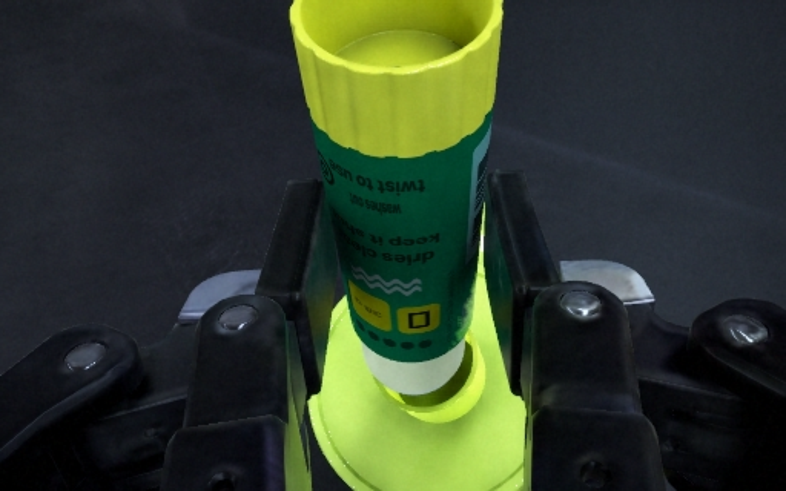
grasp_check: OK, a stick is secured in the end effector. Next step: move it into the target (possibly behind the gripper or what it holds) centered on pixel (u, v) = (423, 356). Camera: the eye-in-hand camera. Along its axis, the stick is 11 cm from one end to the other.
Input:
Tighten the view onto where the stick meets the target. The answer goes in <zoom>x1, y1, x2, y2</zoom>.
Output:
<zoom>210, 120, 570, 480</zoom>
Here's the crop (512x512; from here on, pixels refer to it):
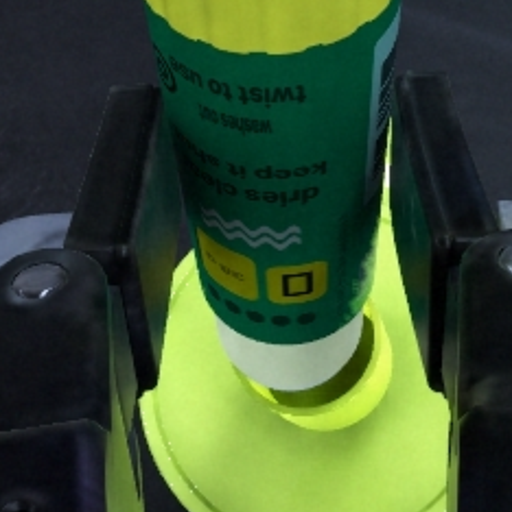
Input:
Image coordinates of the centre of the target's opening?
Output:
(303, 336)
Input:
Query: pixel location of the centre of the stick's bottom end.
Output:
(290, 331)
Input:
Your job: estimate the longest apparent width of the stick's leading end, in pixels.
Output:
130
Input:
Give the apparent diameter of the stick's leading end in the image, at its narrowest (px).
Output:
117
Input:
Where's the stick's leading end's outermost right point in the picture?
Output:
(355, 333)
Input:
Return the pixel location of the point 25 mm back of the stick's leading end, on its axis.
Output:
(286, 265)
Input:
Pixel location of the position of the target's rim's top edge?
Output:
(302, 268)
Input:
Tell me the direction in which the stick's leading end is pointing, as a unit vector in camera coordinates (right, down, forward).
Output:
[0.05, 0.58, 0.81]
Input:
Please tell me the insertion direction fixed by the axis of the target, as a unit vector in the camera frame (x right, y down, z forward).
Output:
[0.21, 0.34, 0.92]
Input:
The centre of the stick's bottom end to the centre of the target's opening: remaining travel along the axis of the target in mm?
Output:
Hard to tell from nearly end-on: probably 2 to 22 mm. A look from the side would settle it.
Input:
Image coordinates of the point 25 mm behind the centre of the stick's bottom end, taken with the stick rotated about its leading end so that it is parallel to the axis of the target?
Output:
(263, 301)
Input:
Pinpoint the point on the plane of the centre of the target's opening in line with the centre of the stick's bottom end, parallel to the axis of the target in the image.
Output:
(295, 337)
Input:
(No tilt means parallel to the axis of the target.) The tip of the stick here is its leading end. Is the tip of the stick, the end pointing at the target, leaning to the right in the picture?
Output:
No
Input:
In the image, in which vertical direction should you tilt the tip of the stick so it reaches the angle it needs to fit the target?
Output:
Up
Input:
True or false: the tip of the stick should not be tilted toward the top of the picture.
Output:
False
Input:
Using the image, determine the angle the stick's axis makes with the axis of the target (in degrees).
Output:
17
